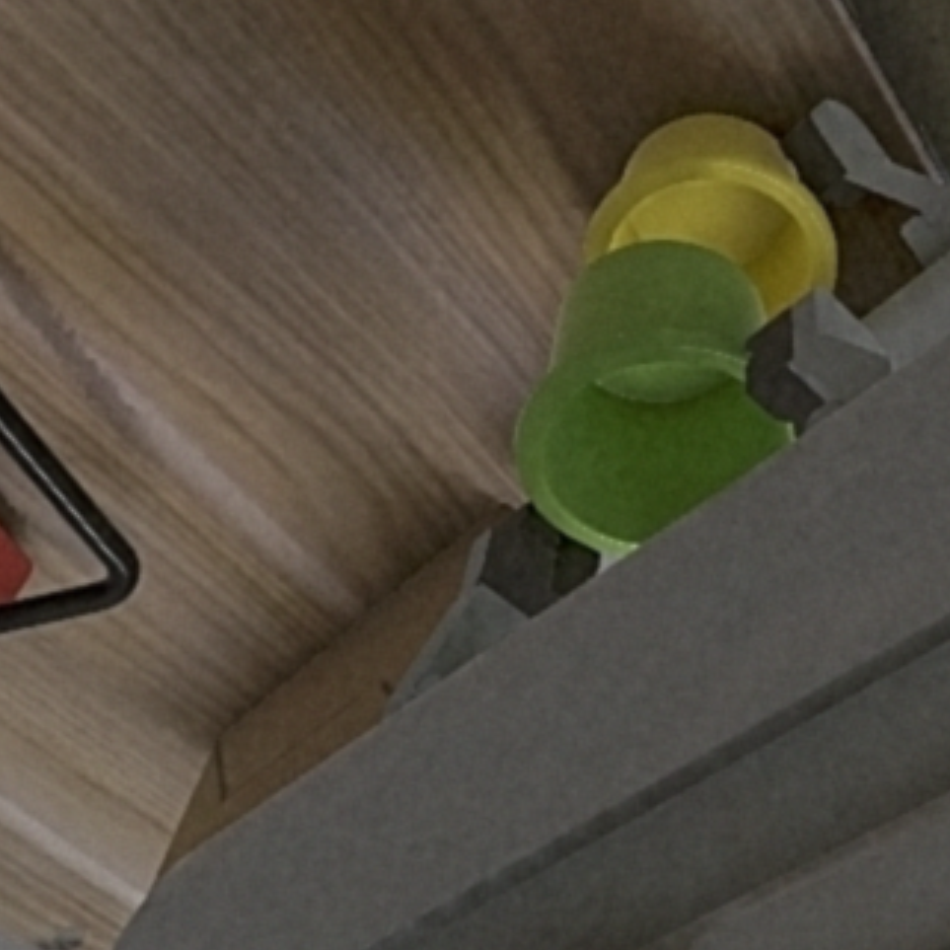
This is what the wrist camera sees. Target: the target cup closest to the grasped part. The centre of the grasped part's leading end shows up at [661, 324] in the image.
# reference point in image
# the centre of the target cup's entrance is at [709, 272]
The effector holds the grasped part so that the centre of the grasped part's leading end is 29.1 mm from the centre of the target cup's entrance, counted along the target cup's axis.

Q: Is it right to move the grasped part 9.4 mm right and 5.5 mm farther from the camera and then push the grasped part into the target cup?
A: No. Swing the grasped part's back end 3° left and 3° closer to the camera, pivoting on its leading end. Then make that move, and slide it straight in.
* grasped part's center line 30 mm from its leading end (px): [665, 430]
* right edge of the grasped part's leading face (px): [764, 324]
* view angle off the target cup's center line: 31°
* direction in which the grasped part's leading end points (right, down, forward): [-0.03, -0.58, 0.81]
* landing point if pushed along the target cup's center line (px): [666, 248]
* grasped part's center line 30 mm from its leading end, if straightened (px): [655, 422]
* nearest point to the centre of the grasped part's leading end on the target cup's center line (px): [709, 349]
